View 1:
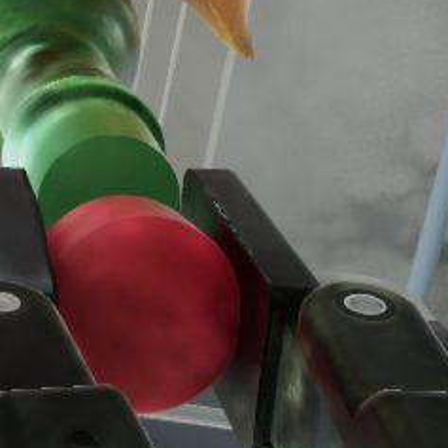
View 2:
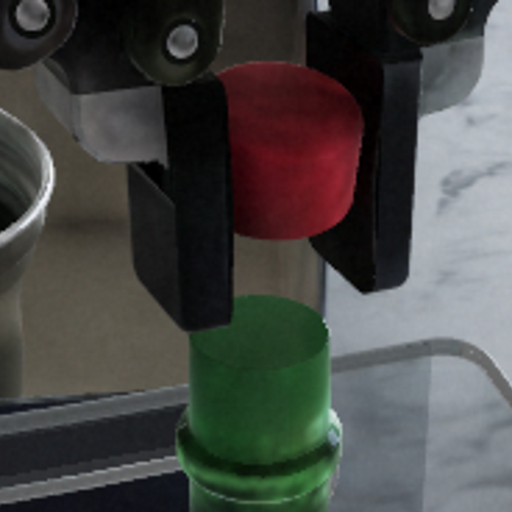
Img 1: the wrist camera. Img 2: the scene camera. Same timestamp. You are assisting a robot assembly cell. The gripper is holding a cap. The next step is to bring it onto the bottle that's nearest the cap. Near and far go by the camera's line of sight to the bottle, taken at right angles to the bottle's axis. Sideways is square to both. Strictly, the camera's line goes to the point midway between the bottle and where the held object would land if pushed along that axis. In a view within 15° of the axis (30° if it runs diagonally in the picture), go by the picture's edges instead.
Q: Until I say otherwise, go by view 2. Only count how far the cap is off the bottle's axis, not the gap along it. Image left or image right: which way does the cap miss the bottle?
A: Image right
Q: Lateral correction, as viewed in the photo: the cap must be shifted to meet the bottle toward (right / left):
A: Left
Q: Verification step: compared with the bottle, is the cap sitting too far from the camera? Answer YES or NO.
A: YES
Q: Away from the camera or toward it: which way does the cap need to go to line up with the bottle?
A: toward
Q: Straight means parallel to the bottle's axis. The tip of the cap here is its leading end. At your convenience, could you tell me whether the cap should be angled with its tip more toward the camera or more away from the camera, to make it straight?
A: Toward
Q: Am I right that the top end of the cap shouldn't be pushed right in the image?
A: Yes
